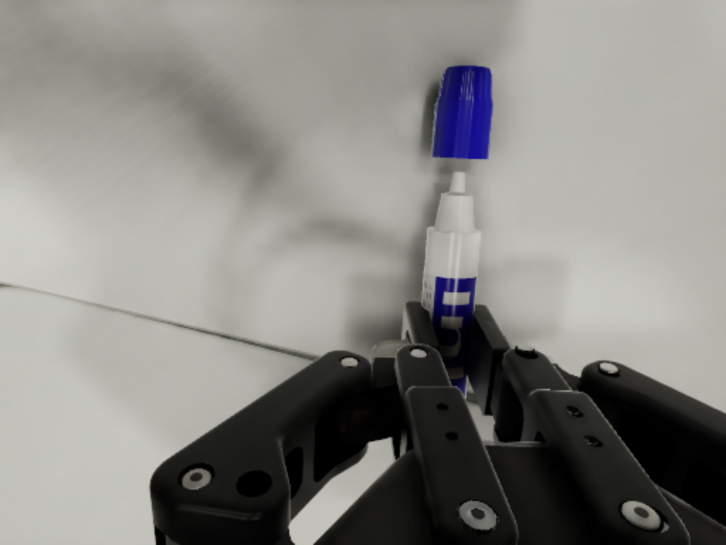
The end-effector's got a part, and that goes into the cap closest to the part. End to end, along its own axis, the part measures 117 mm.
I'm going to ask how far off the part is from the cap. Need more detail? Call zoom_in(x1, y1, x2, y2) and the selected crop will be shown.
zoom_in(400, 140, 550, 290)
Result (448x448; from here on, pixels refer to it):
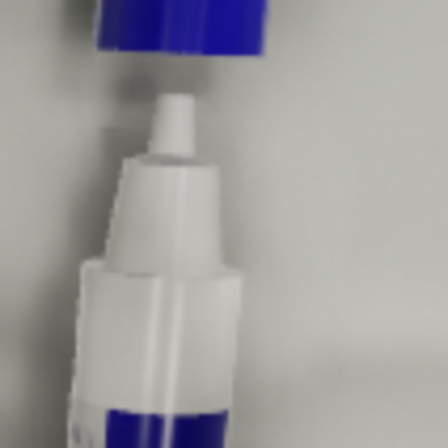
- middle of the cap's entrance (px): (177, 53)
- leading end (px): (176, 95)
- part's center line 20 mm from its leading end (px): (160, 282)
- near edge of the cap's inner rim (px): (177, 53)
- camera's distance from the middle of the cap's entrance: 16.1 cm
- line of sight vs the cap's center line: 90°
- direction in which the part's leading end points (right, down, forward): [0.04, -0.97, -0.22]
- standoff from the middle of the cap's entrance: 4.4 mm
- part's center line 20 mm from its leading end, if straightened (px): (158, 281)
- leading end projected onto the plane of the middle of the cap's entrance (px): (180, 53)
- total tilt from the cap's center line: 1°
